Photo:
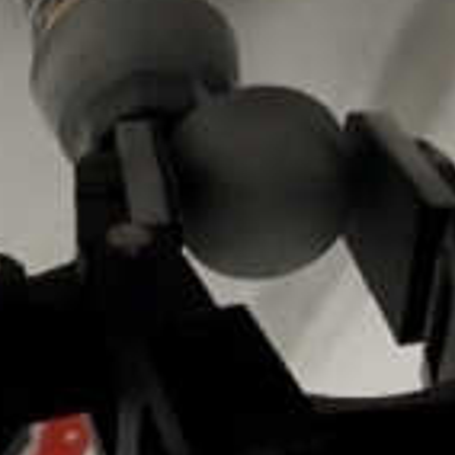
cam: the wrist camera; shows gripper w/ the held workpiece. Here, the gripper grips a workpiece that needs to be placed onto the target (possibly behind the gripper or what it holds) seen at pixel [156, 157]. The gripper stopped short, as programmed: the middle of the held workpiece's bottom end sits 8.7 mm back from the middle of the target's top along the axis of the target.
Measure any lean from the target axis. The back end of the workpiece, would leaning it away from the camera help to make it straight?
Yes

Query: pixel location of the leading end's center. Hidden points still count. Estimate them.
(254, 172)

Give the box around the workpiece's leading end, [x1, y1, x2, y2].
[158, 85, 348, 251]

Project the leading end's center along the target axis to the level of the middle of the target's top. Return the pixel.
(242, 136)
